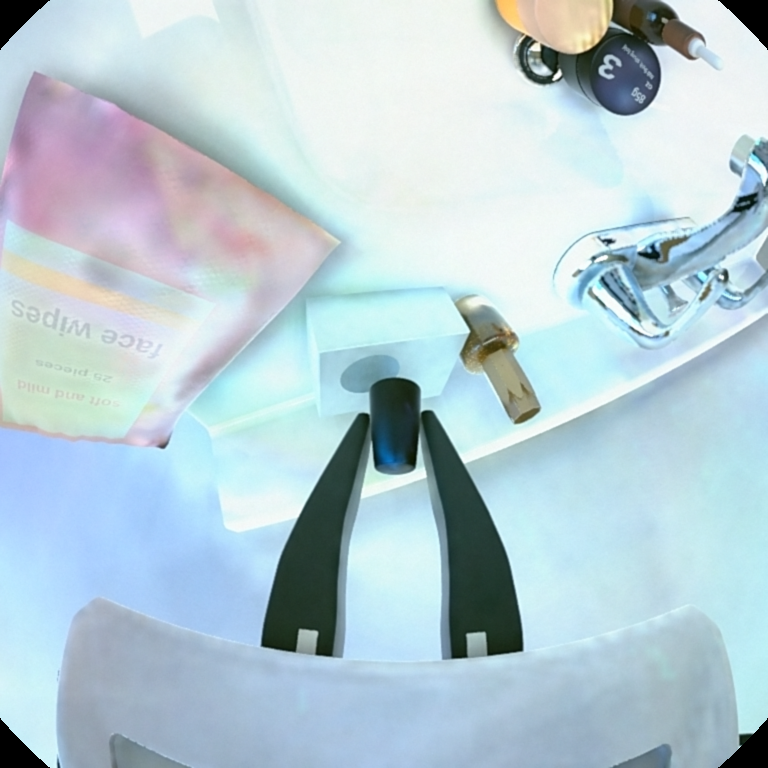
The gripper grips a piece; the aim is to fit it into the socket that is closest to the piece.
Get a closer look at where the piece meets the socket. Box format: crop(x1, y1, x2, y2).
crop(280, 300, 470, 490)
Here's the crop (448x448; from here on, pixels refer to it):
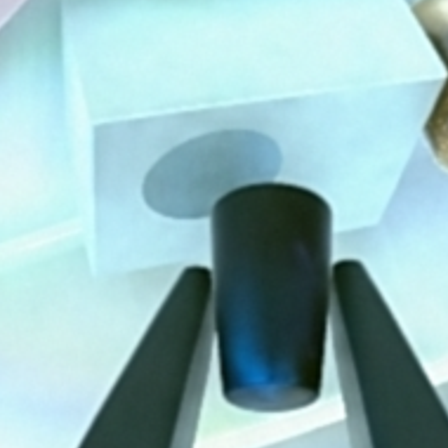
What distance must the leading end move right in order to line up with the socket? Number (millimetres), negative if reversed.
-8
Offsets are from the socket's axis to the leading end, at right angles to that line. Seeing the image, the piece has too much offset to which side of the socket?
The right
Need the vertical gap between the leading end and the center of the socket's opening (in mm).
10 mm
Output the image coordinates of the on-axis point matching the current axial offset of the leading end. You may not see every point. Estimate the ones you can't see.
(227, 220)
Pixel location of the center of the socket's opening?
(213, 177)
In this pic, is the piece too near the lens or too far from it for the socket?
Too far
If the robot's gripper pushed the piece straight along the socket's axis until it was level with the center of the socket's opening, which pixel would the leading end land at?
(255, 173)
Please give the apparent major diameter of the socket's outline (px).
146 px
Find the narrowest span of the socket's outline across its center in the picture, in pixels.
81 px
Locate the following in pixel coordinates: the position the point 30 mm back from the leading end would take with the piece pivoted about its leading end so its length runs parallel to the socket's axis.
(325, 359)
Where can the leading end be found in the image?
(271, 215)
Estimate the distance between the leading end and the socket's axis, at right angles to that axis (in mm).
9 mm
